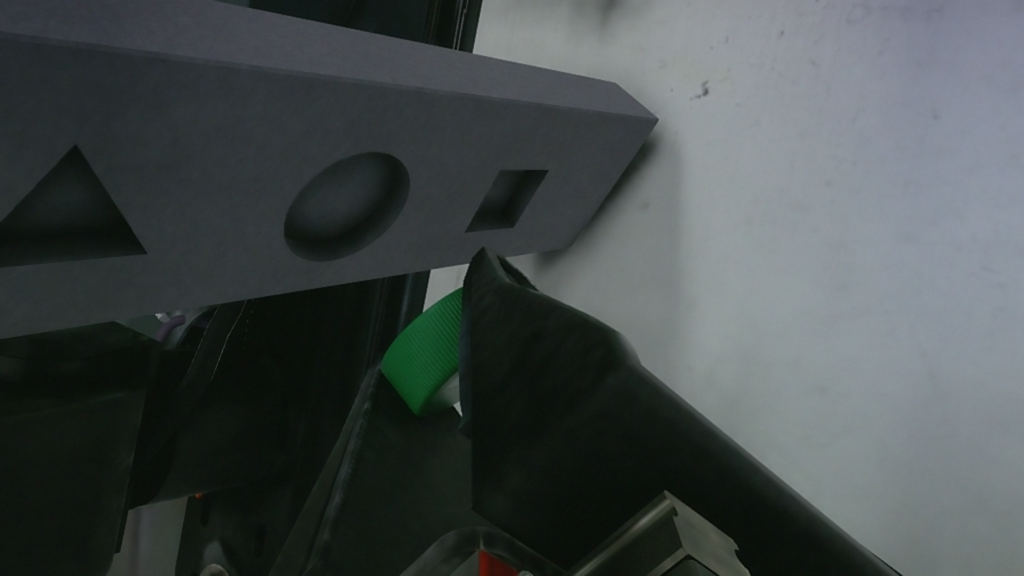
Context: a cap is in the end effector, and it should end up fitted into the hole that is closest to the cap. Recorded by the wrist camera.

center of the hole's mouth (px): [350, 209]
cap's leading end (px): [440, 327]
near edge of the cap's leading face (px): [425, 309]
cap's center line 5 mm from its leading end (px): [454, 345]
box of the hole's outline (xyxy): [283, 151, 409, 261]
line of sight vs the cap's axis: 73°
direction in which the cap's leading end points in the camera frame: [-0.63, -0.73, 0.27]
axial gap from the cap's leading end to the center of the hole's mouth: 41.2 mm
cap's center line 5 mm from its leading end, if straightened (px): [454, 344]
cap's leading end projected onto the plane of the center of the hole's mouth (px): [340, 202]
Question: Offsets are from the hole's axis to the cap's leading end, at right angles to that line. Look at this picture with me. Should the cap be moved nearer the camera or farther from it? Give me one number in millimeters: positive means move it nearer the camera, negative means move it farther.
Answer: -4.5 mm
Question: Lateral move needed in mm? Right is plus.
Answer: 0.8 mm
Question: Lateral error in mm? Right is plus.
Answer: -0.8 mm
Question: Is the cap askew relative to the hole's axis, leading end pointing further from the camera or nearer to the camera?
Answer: nearer
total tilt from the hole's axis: 7°
